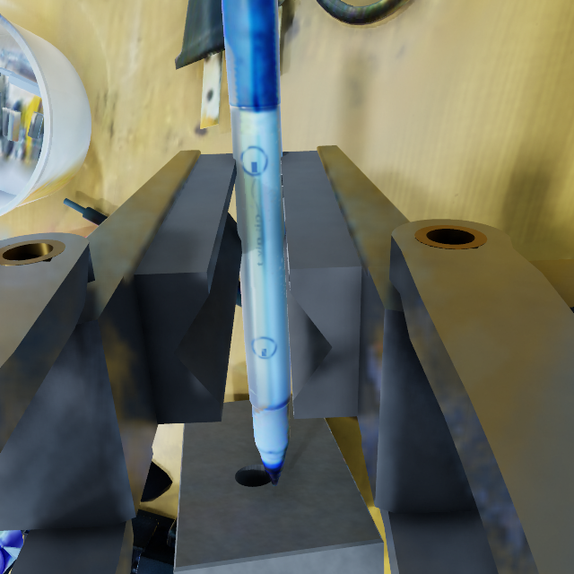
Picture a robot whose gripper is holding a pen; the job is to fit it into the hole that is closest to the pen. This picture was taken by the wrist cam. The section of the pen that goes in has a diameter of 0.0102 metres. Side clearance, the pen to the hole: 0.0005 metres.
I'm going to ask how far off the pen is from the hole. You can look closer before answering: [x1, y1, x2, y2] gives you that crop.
[190, 340, 390, 540]
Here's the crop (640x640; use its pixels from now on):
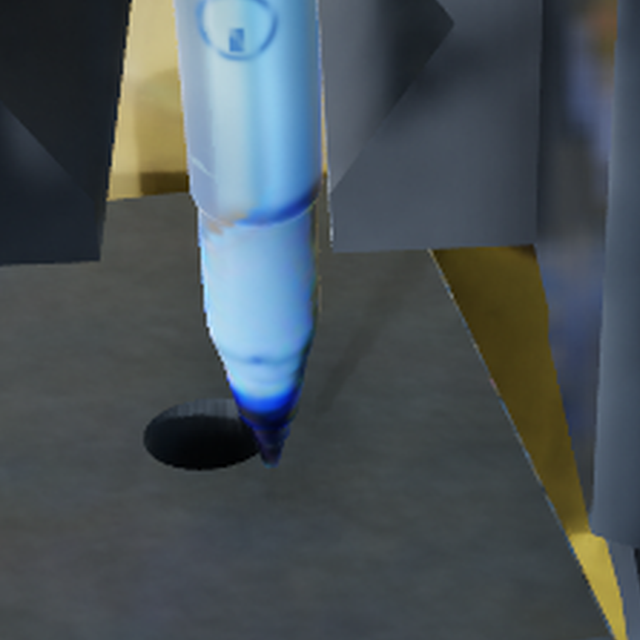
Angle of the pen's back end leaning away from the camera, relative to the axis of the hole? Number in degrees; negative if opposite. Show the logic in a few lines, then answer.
Leading end at (271, 466)
30 mm back along its center line: (256, 165)
If it were straight, that would be at (252, 124)
The difference has a component of 33.0 px closer to the camera
At about 5.22 px/mm, that's 33.0 / 5.22 = 6.3 mm
Its back end leans asin(6.3 / 30) = 12° that way, so its leading end points farther from the camera
Answer: -12
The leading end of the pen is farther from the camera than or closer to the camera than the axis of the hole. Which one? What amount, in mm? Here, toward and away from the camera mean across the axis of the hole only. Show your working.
Leading end at (271, 466), hole at (207, 433)
Gap along the axis ≈ 1.7 mm
Pushed straight in, it lands at (272, 484)
Its miss has a component of 56.5 px closer to the camera
Scale that way ≈ 6.73 px/mm
Offset = 56.5 / 6.73 = 8.4 mm
Answer: Closer, 8.4 mm
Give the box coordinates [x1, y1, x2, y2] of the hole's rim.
[143, 398, 272, 470]
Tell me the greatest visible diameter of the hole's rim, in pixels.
129 px
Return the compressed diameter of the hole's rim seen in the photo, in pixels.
71 px
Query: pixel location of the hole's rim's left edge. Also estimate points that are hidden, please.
(143, 438)
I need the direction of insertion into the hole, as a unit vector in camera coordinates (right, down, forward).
[0.04, 0.97, 0.23]
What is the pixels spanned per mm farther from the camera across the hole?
6.4
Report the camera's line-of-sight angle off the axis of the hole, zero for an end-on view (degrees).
58°
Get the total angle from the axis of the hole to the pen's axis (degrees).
12°
